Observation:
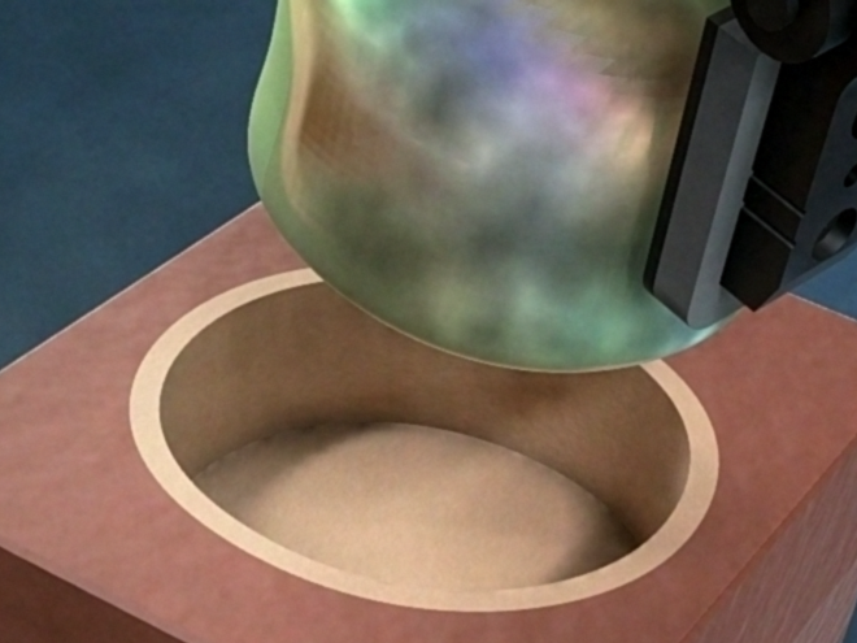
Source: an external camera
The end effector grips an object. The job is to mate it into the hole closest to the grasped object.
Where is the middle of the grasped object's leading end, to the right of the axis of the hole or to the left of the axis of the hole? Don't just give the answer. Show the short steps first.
Leading end at (509, 203), hole at (427, 420)
Gap along the axis ≈ 28.8 mm
Pushed straight in, it lands at (478, 403)
Its miss has a component of 47.7 px to the right
Scale that way ≈ 8.07 px/mm
Offset = 47.7 / 8.07 = 5.9 mm
Answer: right

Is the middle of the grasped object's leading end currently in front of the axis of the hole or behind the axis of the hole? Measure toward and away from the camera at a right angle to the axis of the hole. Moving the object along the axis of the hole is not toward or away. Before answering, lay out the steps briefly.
Leading end at (509, 203), hole at (427, 420)
Gap along the axis ≈ 28.8 mm
Pushed straight in, it lands at (478, 403)
Its miss has a component of 23.7 px away from the viewer
Scale that way ≈ 4.64 px/mm
Offset = 23.7 / 4.64 = 5.1 mm
Answer: behind

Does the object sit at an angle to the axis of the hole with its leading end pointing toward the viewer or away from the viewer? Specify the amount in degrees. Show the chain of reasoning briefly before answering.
If it were straight, the object would be seen about 60° from end-on
It's seen about 53° from end-on
Its back end leans 60 - 53 = 7° toward the viewer, so its leading end points away from the viewer
Answer: 7 deg away

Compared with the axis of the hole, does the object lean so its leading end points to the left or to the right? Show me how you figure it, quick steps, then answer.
Leading end at (509, 203)
20 mm back along its center line: (546, 63)
If it were straight, that would be at (533, 48)
The difference has a component of 14.2 px to the right
At about 8.99 px/mm, that's 14.2 / 8.99 = 1.6 mm
Its back end leans asin(1.6 / 20) = 5° that way, so its leading end points to the left
Answer: left

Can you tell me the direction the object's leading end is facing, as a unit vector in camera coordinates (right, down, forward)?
[-0.19, 0.69, 0.70]

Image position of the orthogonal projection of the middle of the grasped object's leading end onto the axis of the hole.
(455, 218)

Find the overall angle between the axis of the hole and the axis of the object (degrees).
9
